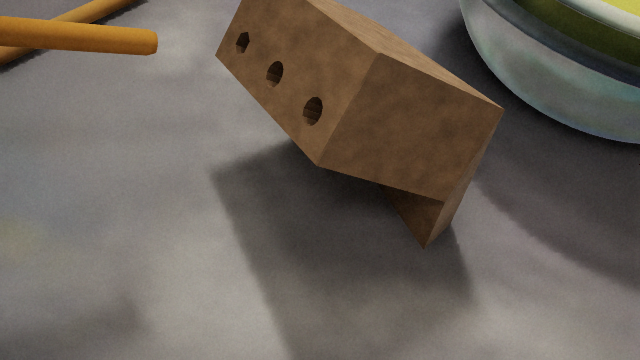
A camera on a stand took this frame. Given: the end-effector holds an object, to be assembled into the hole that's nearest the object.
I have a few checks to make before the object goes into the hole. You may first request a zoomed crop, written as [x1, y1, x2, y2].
[20, 0, 310, 290]
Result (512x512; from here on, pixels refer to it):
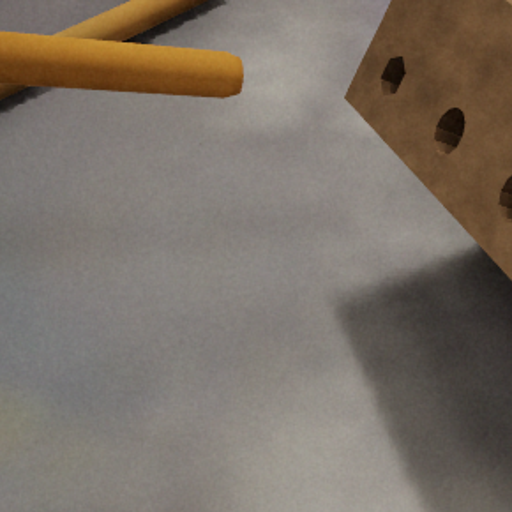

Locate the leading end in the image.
(238, 76)

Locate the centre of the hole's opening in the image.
(449, 131)

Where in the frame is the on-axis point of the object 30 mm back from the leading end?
(12, 58)

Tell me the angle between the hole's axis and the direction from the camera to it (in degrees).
56 degrees

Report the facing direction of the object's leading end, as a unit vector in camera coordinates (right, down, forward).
[0.88, -0.02, 0.47]

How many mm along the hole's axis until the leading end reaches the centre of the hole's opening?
34.8 mm

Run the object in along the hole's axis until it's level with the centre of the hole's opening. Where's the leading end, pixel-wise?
(431, 145)

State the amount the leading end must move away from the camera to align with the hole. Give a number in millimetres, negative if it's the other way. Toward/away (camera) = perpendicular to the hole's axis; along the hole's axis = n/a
-3.5

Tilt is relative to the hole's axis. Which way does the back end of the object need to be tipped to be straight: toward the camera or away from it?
The back end needs to be tipped toward the camera.

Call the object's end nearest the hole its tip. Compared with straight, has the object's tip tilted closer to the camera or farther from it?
Closer to the camera.

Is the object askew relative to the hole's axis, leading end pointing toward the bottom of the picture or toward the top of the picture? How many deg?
Up, 15 degrees

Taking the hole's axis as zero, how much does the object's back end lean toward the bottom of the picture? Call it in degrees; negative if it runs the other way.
15

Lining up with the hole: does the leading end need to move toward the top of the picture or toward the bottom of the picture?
Up

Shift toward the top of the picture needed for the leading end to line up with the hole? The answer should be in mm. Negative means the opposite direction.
3.2
